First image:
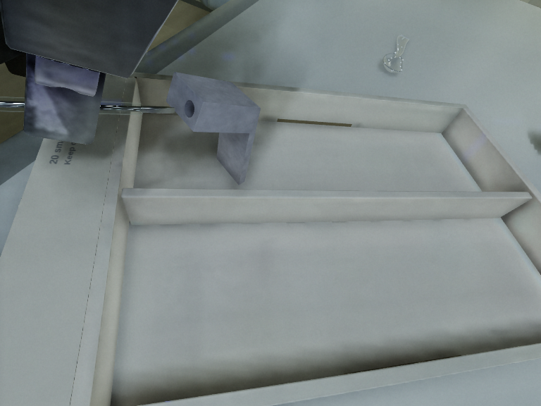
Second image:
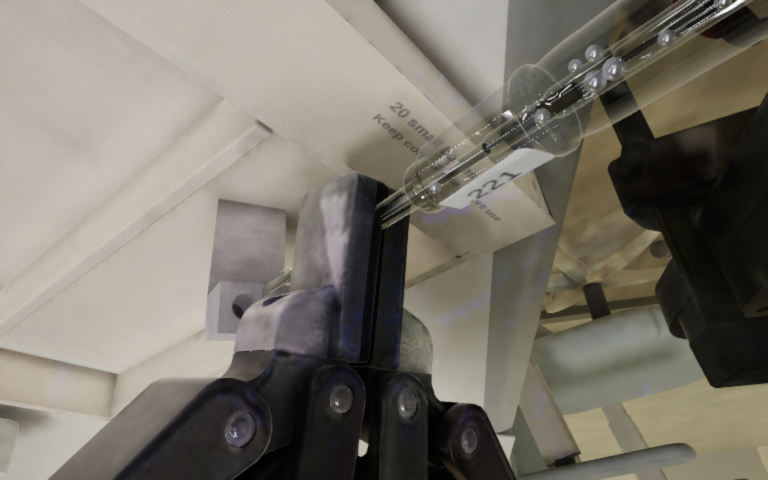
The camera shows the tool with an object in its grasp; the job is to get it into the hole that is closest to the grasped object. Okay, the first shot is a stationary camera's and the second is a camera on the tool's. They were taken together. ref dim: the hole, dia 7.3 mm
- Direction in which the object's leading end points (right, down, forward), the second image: [-0.63, 0.38, 0.68]
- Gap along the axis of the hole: 4 mm
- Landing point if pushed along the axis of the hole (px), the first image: (183, 111)
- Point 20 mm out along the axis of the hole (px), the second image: (259, 297)

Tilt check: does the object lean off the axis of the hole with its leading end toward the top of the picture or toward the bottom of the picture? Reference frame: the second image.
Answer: Down

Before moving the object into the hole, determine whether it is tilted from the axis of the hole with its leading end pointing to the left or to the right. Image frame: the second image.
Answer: Left

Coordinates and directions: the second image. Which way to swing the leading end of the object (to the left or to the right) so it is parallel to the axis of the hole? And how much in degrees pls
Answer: 16° right
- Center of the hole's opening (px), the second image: (245, 306)
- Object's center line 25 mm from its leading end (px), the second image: (312, 261)

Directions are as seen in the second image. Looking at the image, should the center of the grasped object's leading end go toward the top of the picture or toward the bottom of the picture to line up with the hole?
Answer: Down

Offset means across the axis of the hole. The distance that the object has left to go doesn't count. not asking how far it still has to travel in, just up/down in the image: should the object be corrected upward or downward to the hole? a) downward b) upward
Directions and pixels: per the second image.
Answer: a
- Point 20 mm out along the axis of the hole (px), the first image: (144, 104)
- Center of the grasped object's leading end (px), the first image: (174, 110)
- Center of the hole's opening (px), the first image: (189, 108)
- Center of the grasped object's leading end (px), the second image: (262, 293)

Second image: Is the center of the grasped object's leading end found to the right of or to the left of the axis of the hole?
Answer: Right

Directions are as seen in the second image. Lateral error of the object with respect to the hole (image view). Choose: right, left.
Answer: Right
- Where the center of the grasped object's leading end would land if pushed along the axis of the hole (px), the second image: (259, 295)
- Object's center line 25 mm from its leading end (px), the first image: (109, 108)
